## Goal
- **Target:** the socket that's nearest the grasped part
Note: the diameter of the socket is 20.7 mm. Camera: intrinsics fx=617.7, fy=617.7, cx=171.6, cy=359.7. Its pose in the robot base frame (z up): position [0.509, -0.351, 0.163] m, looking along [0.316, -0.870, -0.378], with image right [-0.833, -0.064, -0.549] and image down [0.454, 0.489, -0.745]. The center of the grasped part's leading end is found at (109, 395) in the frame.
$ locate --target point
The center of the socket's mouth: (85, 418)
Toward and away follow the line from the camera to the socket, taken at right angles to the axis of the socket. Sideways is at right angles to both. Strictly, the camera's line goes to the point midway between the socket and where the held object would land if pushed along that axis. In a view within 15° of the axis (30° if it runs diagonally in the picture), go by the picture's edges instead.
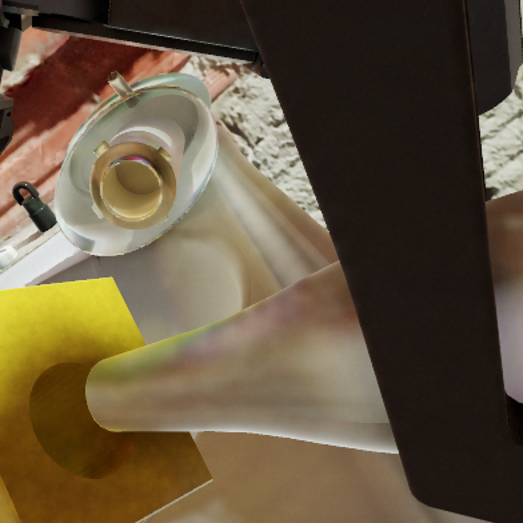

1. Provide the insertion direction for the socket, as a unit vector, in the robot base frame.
[0.93, -0.30, -0.21]
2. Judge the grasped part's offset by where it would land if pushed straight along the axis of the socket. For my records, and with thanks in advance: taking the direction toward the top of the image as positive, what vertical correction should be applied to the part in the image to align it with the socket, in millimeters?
-0.9 mm
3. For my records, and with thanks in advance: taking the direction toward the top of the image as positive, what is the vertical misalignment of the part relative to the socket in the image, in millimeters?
+0.9 mm
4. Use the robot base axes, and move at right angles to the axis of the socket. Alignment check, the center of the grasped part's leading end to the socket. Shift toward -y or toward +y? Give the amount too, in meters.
+y, 0.0031 m
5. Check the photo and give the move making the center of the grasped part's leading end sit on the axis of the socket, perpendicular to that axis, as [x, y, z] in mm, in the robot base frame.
[1.0, 3.1, 0.1]
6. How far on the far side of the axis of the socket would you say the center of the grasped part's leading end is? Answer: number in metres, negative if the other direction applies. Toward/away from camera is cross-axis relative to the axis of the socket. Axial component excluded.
0.0031
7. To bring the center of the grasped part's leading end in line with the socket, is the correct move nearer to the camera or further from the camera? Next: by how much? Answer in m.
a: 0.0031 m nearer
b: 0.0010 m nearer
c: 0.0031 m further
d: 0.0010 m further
a
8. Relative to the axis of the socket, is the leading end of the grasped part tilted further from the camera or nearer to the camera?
nearer
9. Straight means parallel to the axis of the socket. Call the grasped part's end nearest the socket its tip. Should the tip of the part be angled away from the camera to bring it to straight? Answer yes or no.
yes
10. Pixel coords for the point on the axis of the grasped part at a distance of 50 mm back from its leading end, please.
(425, 343)
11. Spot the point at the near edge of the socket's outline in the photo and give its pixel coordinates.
(42, 448)
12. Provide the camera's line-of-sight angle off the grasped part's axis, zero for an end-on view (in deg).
50 degrees
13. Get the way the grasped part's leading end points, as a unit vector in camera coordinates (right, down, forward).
[-0.82, 0.16, 0.56]
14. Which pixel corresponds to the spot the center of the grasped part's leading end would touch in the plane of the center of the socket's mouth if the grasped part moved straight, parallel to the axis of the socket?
(93, 406)
